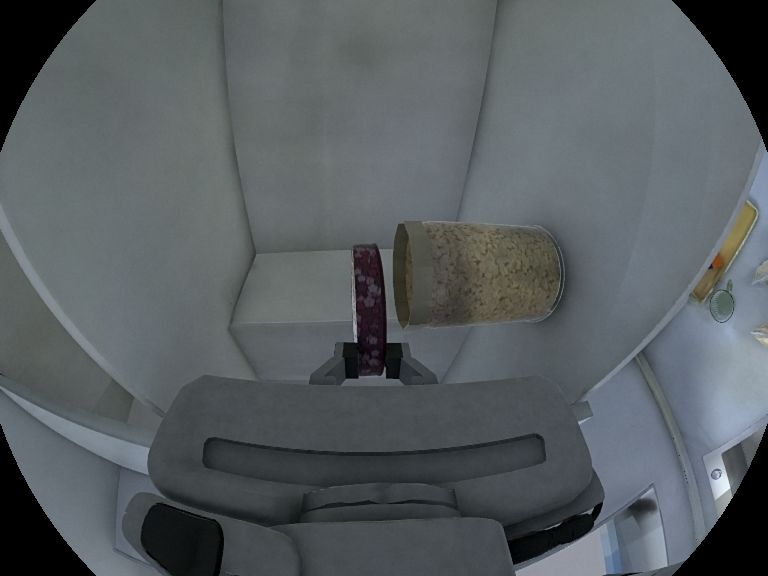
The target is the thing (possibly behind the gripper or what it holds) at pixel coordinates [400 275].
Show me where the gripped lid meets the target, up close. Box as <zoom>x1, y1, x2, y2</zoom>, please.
<zoom>280, 140, 570, 430</zoom>
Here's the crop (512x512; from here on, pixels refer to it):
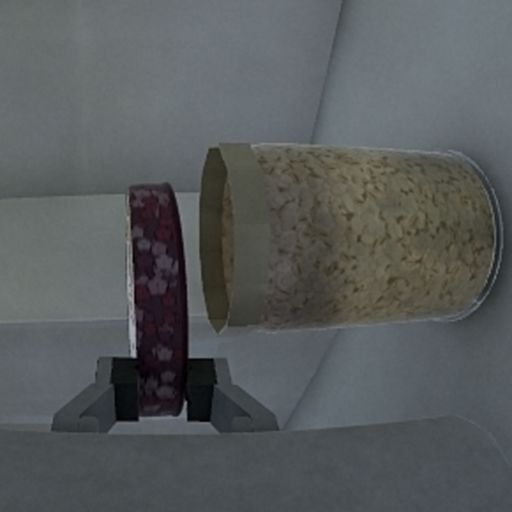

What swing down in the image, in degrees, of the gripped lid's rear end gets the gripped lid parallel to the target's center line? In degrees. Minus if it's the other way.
0

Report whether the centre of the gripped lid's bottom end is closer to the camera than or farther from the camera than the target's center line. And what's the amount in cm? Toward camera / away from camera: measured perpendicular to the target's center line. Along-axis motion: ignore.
Can't tell exactly from this view: somewhere between 3.0 cm closer and 1.1 cm closer. A closer look or another angle would help.

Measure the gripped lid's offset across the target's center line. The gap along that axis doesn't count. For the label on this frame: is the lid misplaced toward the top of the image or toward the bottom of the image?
Bottom

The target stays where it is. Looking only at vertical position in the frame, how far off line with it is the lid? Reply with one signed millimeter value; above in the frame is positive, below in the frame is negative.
-27 mm

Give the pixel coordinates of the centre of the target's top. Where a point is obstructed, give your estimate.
(212, 239)

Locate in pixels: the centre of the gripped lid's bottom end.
(171, 299)

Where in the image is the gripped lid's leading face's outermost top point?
(167, 183)

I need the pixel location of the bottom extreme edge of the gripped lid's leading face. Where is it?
(175, 411)

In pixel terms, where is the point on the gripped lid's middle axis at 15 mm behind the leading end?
(137, 300)

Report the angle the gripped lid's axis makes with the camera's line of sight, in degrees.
84°

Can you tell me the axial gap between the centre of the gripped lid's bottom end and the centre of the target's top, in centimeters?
2.3 cm

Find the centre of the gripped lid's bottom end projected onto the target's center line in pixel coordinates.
(165, 240)

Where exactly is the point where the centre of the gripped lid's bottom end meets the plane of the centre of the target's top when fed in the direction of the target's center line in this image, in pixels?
(222, 297)

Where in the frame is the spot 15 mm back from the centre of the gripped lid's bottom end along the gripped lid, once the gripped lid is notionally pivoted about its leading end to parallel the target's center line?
(137, 300)

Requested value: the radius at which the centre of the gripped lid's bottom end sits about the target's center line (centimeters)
3.3 cm
